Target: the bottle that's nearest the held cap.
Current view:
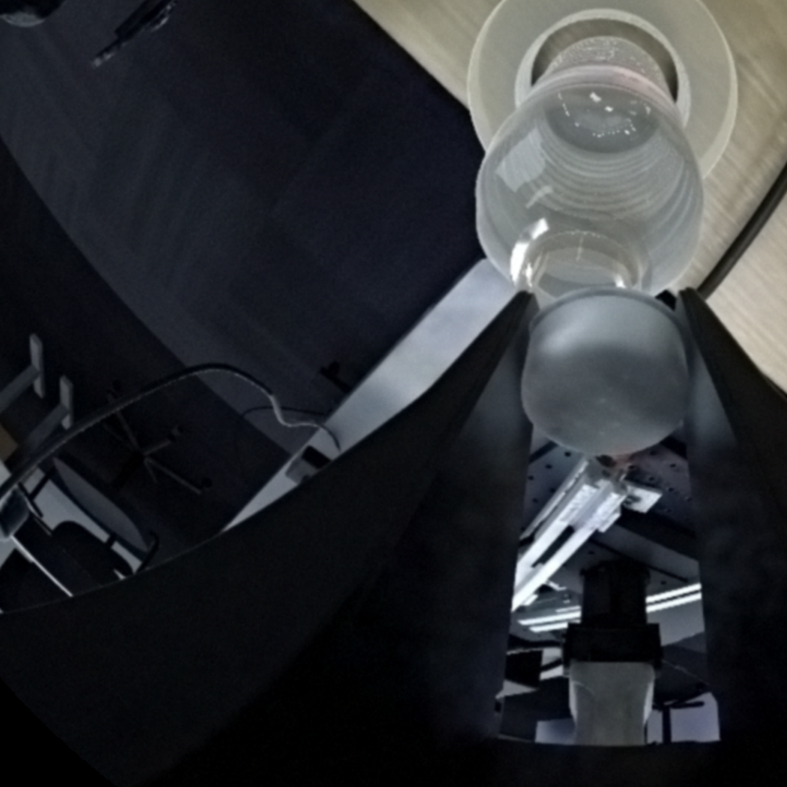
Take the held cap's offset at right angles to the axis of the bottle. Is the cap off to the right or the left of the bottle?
It's off to the right.
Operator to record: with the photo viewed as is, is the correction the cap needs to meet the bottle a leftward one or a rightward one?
Leftward
